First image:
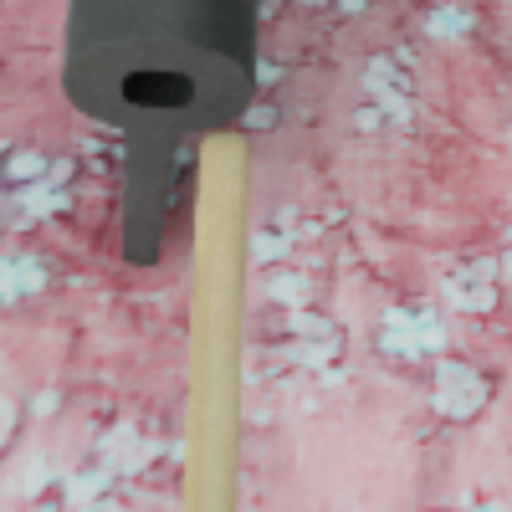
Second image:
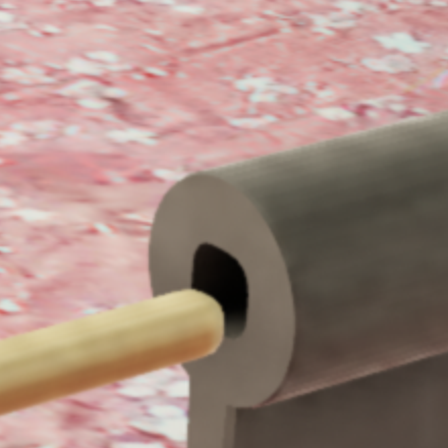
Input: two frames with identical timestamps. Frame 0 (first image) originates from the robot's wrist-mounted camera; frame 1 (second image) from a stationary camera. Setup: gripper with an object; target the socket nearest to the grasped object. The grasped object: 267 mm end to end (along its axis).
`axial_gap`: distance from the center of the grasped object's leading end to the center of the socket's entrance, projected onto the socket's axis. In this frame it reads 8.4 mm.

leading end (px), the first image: (225,136)
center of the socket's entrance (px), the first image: (158,89)
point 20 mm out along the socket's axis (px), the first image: (150,217)
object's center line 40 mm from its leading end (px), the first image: (213,411)
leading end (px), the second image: (214,317)
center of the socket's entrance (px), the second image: (219,291)
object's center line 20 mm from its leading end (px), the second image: (63,359)
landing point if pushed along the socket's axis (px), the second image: (274,300)
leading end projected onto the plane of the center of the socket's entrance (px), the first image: (228,84)
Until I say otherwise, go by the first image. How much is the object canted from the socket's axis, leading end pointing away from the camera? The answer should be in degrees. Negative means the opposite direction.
0
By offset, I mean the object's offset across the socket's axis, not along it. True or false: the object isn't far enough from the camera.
True
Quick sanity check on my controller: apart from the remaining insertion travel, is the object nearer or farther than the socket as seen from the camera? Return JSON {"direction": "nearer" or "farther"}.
{"direction": "nearer"}
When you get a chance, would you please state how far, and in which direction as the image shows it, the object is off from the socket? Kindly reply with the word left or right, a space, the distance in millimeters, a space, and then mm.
right 10 mm
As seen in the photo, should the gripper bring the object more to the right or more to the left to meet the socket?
It should bring it more to the left.
